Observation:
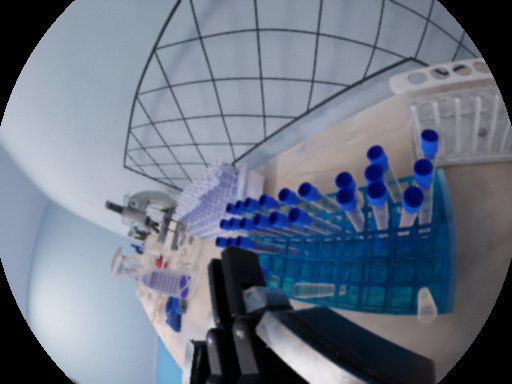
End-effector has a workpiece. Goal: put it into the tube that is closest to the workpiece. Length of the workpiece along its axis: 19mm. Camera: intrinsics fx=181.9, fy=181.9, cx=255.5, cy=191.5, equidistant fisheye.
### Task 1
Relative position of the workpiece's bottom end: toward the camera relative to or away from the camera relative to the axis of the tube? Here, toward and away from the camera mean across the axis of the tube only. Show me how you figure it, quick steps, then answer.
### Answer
Leading end at (262,274), tube at (297,290)
Gap along the axis ≈ 34.7 mm
Pushed straight in, it lands at (295,278)
Its miss has a component of 2.6 px away from the camera
Scale that way ≈ 1.08 px/mm
Offset = 2.6 / 1.08 = 2.4 mm
Final answer: away
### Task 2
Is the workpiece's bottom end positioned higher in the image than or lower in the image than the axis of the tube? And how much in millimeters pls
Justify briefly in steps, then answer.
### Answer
Leading end at (262,274), tube at (297,290)
Gap along the axis ≈ 34.7 mm
Pushed straight in, it lands at (295,278)
Its miss has a component of 12.1 px up in the image
Scale that way ≈ 1.29 px/mm
Offset = 12.1 / 1.29 = 9.4 mm
Final answer: higher, 9.4 mm
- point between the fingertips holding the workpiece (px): (231,257)
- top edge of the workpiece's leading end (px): (264,267)
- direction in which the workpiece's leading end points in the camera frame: [0.78, 0.53, 0.35]
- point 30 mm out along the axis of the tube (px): (269,289)
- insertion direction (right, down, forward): [0.74, 0.39, 0.54]
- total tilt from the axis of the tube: 14°
